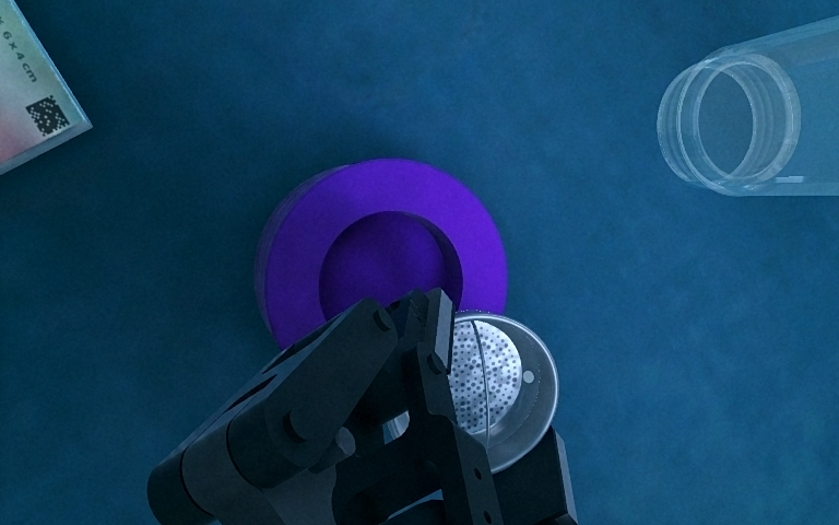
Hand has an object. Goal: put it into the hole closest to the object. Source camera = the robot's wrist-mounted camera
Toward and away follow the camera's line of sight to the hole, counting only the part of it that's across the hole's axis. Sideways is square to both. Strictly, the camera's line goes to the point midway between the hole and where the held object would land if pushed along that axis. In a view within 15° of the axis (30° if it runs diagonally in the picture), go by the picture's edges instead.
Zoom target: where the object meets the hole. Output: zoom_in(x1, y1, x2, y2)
zoom_in(180, 60, 640, 520)
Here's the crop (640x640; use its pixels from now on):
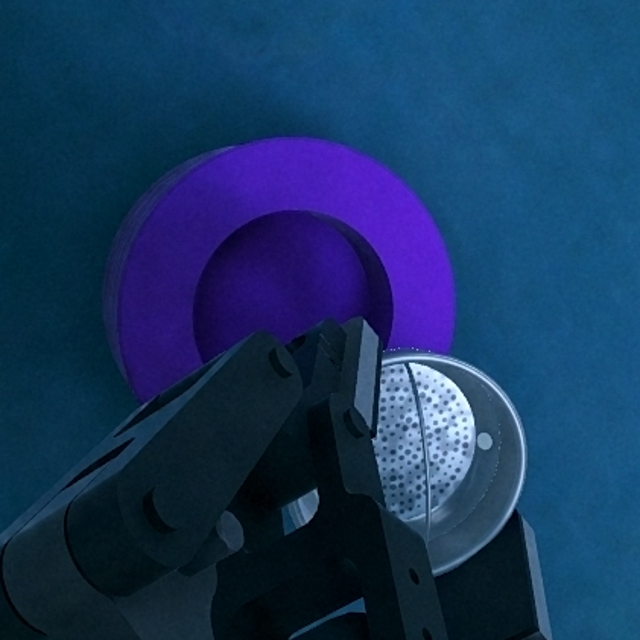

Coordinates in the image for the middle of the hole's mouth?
(296, 314)

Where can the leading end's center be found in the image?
(392, 442)

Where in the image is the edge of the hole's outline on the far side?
(380, 362)

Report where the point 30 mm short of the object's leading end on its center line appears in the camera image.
(427, 505)

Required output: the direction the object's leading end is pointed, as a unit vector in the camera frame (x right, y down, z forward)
[-0.17, -0.24, 0.96]

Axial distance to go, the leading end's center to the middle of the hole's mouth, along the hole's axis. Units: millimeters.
42.9 mm

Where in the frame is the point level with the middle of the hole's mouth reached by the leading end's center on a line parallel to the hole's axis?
(332, 403)

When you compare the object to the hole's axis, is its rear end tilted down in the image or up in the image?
Down

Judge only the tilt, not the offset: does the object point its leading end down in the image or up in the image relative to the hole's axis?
Up

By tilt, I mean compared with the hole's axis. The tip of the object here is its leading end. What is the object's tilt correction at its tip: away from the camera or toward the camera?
The tip needs 2° toward the camera.

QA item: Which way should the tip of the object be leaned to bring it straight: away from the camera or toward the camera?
The tip should be leaned 2° toward the camera.

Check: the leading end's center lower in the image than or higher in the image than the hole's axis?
Lower

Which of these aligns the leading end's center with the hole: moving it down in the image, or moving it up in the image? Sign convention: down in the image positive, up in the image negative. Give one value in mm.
-15.5

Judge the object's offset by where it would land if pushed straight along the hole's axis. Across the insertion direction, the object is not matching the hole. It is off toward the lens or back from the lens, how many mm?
Back from the lens, 20.5 mm.

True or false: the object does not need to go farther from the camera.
True

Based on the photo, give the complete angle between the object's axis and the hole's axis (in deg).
12°
